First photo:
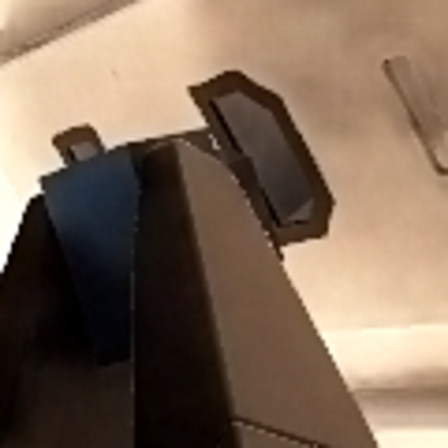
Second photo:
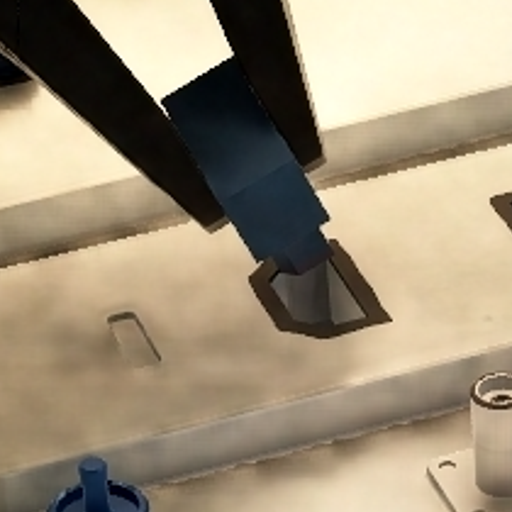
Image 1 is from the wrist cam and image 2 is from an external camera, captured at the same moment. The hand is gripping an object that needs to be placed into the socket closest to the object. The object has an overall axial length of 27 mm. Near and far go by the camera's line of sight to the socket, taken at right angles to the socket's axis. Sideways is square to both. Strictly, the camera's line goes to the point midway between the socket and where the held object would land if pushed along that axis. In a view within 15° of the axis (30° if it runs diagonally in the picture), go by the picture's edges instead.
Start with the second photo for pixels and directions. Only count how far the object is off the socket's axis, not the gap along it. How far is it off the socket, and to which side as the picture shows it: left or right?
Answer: 3.0 mm to the left
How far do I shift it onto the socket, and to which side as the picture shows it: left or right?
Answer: 3.0 mm to the right
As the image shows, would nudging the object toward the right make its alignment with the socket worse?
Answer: No
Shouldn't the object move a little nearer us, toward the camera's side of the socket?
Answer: Yes
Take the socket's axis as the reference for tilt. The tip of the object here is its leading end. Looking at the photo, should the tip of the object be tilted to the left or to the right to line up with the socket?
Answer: To the left.
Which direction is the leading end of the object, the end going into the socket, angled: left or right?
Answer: right
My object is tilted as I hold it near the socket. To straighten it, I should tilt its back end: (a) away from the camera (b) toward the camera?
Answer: a
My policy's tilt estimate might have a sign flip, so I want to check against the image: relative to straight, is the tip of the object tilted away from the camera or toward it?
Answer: The tip is tilted away from the camera.
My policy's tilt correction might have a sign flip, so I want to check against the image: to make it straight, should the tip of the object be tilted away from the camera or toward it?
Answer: The tip should be tilted toward the camera.
